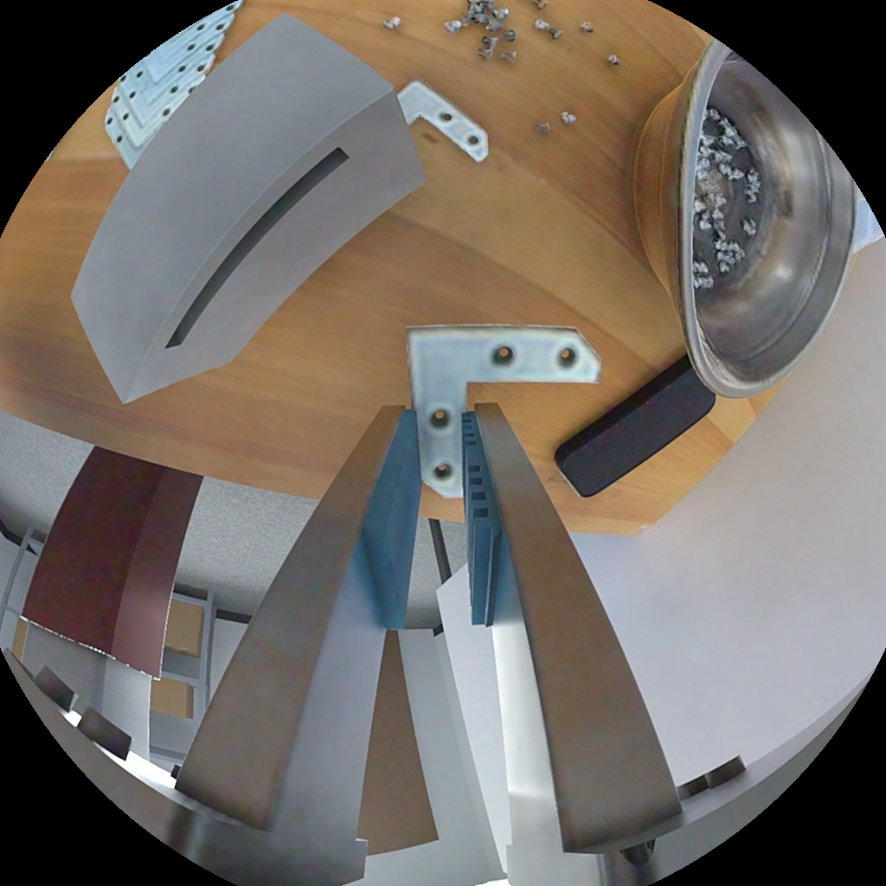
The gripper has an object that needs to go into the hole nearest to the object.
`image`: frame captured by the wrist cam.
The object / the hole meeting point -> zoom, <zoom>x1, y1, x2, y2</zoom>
<zoom>150, 90, 650, 590</zoom>
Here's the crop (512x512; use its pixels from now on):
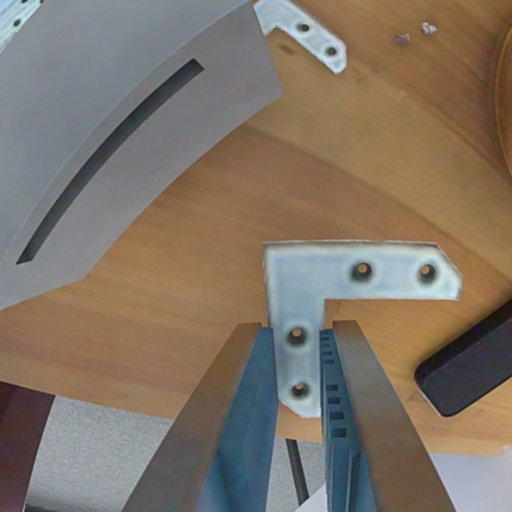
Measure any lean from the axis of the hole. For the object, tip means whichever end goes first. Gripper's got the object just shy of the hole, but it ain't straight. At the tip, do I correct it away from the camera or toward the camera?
Away
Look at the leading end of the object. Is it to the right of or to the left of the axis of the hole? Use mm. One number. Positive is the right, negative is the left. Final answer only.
17.4
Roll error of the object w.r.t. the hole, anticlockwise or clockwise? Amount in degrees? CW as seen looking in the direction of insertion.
Anticlockwise, 1°
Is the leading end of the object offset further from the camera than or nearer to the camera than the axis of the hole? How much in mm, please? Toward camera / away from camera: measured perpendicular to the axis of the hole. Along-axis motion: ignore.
Further, 15.2 mm
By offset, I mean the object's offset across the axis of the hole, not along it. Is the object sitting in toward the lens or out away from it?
out
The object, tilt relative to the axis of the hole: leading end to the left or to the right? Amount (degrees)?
Left, 11°
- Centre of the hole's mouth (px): (91, 168)
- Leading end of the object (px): (262, 242)
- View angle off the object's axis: 90°
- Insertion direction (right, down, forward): [-0.59, -0.75, -0.28]
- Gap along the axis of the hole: 31.2 mm
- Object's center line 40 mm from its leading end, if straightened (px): (365, 380)
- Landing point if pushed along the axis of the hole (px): (179, 138)
